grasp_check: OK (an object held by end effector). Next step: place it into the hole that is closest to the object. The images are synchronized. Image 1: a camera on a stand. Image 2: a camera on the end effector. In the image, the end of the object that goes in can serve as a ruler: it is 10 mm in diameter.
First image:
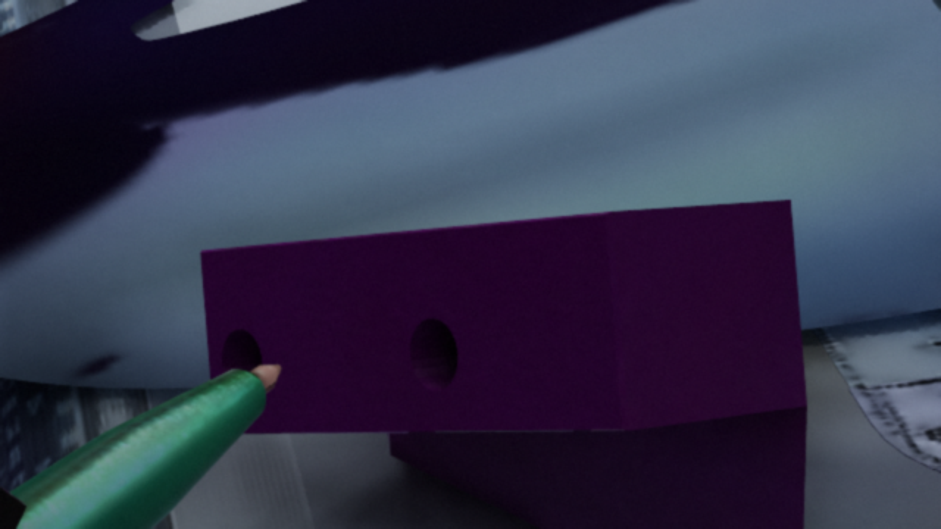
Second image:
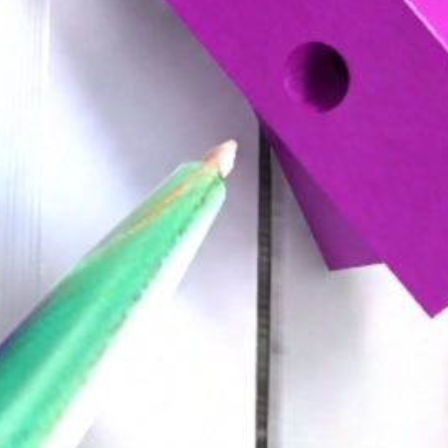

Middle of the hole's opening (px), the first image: [433, 354]
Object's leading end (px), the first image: [278, 367]
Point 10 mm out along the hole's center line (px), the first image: [384, 359]
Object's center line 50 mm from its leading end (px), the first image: [74, 520]
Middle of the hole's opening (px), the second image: [316, 77]
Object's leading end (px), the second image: [233, 143]
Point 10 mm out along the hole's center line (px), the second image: [288, 92]
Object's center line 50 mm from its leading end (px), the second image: [42, 388]
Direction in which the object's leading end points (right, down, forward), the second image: [0.55, -0.70, 0.46]
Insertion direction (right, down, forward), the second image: [0.56, -0.38, 0.74]
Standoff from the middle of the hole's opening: 32.9 mm
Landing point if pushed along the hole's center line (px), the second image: [329, 88]
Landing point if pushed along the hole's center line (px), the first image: [444, 350]
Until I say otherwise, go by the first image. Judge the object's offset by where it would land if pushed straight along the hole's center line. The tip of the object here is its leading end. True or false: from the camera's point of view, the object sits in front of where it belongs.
True
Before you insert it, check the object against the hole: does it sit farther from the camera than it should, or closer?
Closer
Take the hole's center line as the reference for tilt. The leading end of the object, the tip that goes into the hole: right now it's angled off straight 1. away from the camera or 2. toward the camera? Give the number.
1
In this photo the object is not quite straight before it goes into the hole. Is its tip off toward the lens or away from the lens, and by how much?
Away from the lens, 14°
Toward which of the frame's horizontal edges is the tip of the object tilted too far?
Toward the top edge
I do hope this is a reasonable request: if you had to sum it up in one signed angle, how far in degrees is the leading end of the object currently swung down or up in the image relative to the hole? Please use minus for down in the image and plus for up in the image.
+21°
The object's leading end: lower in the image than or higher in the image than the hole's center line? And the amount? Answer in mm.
Higher, 0.6 mm
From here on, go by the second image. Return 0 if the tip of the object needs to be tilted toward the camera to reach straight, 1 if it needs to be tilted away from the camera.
1
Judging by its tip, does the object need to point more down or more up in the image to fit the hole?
down
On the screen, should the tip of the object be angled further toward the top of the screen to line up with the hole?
No
